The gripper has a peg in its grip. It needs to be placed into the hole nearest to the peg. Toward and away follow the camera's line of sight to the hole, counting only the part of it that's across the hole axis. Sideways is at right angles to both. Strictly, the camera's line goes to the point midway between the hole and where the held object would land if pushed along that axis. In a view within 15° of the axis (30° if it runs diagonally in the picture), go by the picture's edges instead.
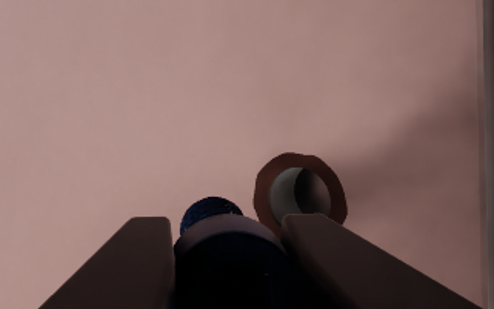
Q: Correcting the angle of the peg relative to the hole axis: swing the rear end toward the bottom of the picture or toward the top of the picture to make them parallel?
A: Up

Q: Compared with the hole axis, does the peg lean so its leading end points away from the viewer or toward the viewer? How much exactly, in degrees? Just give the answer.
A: Away, 26°

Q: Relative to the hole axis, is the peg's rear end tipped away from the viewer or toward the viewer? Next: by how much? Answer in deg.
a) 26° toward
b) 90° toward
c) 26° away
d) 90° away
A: a

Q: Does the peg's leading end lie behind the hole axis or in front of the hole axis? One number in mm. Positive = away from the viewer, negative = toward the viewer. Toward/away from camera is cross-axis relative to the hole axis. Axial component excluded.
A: 5
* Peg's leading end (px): (213, 228)
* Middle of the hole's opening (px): (298, 201)
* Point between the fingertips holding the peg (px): (213, 266)
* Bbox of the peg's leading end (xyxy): [179, 195, 247, 262]
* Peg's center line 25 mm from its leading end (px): (231, 288)
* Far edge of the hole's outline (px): (269, 211)
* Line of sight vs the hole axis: 22°
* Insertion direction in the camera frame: [0.47, 0.04, 0.88]
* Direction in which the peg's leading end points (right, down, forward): [-0.02, -0.02, 1.00]
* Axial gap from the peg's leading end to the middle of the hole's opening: 16 mm
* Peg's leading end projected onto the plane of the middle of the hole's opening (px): (264, 211)
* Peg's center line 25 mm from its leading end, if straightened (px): (105, 265)
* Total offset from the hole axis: 5 mm
